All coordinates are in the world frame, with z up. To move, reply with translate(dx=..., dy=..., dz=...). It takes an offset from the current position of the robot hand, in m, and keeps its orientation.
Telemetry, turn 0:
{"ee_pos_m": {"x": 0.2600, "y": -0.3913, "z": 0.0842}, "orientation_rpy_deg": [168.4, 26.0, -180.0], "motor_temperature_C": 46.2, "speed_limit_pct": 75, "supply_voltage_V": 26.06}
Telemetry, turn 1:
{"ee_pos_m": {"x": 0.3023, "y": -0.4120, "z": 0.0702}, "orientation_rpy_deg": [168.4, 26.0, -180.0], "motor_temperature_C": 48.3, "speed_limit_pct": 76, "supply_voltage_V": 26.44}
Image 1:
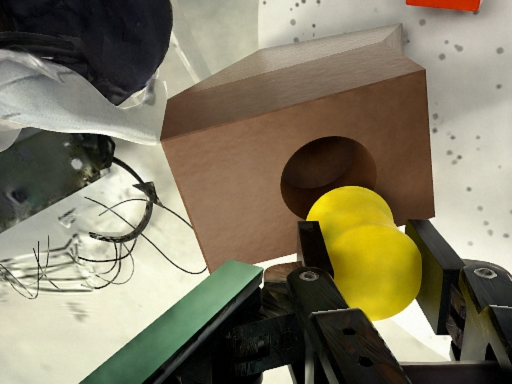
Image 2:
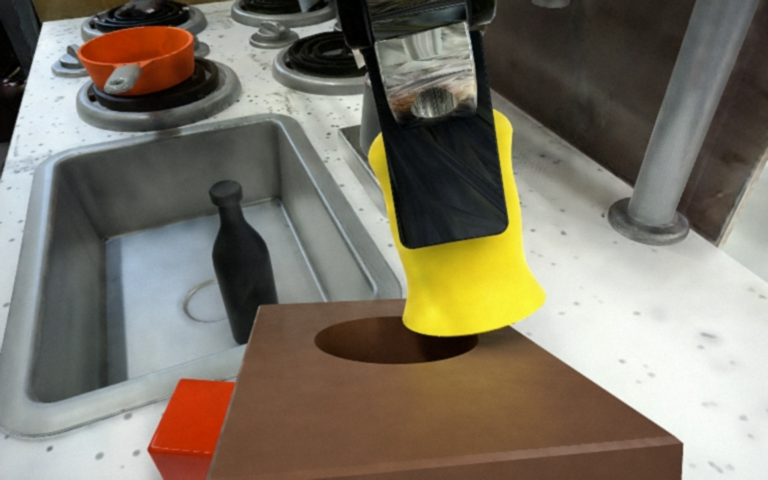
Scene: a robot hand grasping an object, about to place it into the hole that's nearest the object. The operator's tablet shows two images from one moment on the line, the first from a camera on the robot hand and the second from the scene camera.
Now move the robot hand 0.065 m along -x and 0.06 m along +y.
translate(dx=-0.0650, dy=0.0600, dz=0.0000)

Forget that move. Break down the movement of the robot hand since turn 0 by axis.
{"x": 0.0423, "y": -0.0207, "z": -0.0140}
